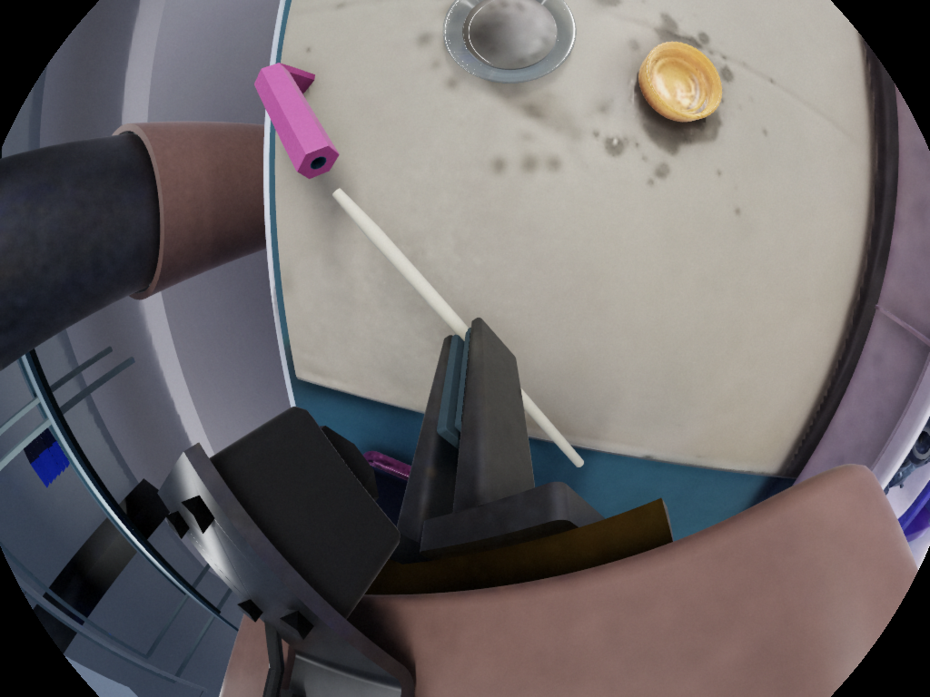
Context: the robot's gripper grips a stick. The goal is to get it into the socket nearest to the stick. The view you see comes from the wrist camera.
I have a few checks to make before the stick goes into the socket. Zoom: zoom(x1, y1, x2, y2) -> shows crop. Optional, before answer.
zoom(240, 130, 410, 300)
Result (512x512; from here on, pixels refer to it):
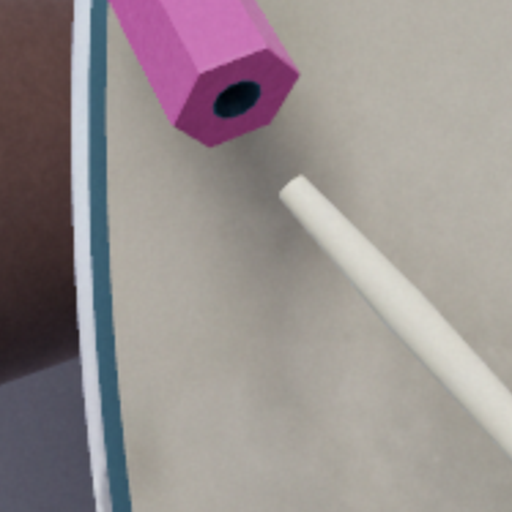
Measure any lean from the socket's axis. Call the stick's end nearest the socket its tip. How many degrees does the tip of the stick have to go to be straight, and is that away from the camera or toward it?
23°, away from the camera
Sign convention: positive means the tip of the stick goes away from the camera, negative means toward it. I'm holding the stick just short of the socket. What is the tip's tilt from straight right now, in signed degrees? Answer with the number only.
-23
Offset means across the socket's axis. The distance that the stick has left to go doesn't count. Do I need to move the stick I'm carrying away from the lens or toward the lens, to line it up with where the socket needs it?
I need to move it away from the lens.
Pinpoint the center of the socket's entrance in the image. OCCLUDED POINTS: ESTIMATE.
(237, 99)
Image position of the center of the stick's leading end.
(288, 183)
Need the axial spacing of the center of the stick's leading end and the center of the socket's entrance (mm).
17.6
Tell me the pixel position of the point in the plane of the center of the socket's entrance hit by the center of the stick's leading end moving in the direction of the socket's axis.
(226, 74)
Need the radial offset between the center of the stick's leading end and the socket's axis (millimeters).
5.1
